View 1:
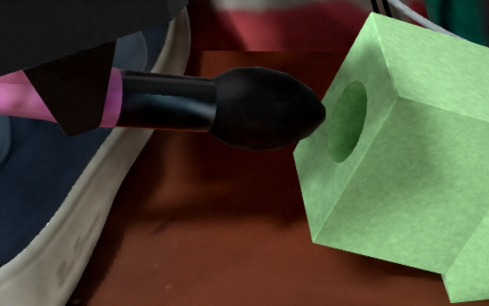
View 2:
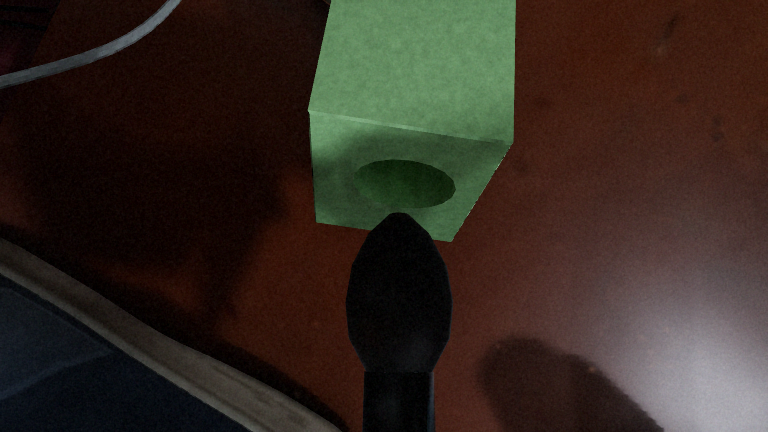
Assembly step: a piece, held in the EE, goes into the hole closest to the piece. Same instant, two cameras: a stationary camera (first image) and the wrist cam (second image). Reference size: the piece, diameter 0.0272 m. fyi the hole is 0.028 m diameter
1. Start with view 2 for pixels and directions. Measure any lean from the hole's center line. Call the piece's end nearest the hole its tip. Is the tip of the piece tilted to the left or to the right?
The tip is tilted to the left.
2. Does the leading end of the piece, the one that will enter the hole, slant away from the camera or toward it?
toward
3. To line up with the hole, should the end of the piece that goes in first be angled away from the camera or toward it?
away
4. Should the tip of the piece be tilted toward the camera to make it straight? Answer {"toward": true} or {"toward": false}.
{"toward": false}
